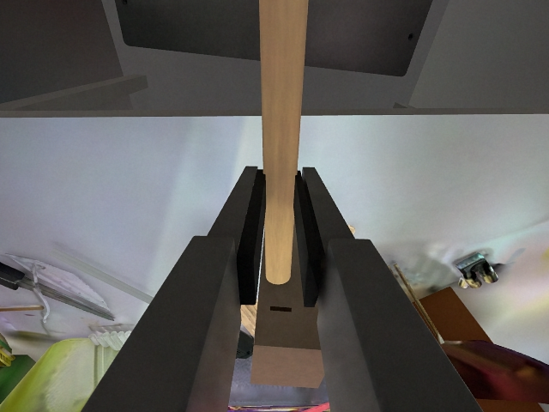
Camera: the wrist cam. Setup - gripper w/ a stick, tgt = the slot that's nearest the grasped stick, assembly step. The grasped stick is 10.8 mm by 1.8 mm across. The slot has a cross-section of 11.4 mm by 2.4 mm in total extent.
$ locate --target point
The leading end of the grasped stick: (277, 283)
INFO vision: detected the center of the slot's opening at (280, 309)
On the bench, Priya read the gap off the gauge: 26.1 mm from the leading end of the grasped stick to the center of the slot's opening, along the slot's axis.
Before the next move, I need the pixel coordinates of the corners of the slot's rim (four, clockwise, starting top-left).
(270, 306), (291, 307), (291, 312), (270, 310)

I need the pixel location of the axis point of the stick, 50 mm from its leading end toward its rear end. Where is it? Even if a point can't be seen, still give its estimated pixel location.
(279, 186)

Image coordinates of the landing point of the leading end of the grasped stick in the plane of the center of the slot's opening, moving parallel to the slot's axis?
(272, 315)

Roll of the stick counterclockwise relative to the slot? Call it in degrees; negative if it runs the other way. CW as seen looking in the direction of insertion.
0

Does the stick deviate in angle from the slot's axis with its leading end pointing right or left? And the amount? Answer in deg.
right, 5°

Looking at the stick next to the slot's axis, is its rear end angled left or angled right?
left

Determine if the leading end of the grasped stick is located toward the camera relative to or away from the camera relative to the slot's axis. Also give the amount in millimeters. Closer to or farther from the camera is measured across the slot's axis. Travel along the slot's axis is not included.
toward, 5 mm

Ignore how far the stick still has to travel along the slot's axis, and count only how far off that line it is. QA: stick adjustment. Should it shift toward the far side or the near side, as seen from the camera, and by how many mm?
Far side, 5 mm

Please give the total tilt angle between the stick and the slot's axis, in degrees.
5°
